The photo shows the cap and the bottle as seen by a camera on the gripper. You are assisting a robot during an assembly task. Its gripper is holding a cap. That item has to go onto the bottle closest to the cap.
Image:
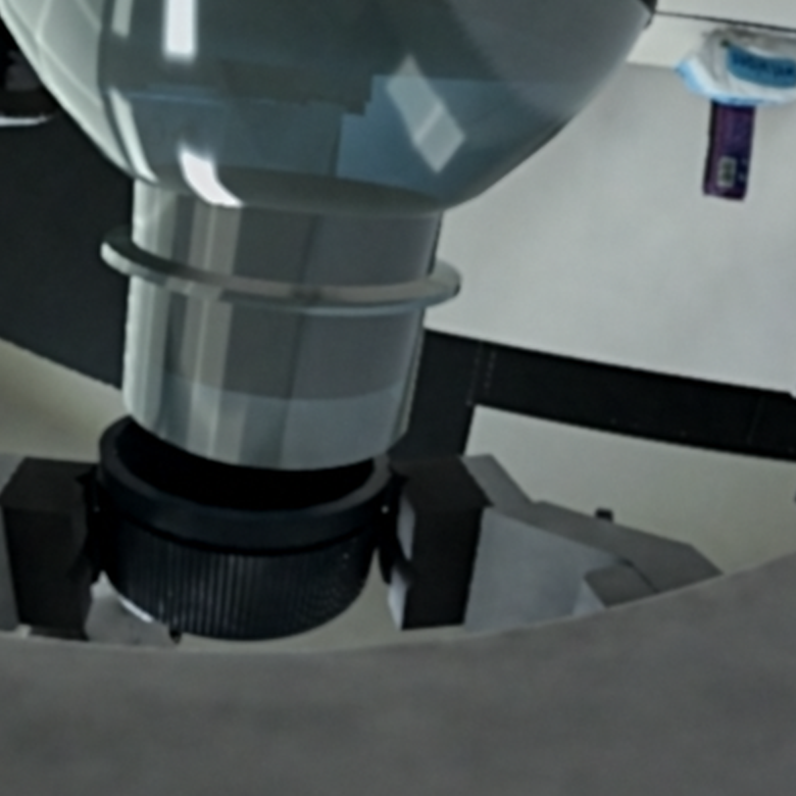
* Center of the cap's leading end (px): x=245, y=448
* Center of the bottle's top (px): x=266, y=399
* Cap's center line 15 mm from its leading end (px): x=236, y=541
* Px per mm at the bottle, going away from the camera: 3.4
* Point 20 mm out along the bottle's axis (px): x=247, y=539
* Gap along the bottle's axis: 11.7 mm
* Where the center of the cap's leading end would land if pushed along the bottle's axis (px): x=254, y=369
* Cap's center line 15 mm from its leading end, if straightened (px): x=233, y=537
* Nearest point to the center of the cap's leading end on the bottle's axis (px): x=254, y=485
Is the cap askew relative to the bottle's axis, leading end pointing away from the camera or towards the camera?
Away
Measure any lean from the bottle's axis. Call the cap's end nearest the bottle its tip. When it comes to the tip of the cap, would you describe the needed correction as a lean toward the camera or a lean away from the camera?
Toward
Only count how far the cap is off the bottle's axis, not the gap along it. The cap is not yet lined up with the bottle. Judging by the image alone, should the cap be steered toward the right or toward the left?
Toward the right
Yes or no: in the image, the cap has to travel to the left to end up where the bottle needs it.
No
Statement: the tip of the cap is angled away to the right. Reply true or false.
false
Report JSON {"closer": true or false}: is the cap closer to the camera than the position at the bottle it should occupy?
{"closer": false}
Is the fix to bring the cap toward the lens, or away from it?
Toward the lens, 9.5 mm.
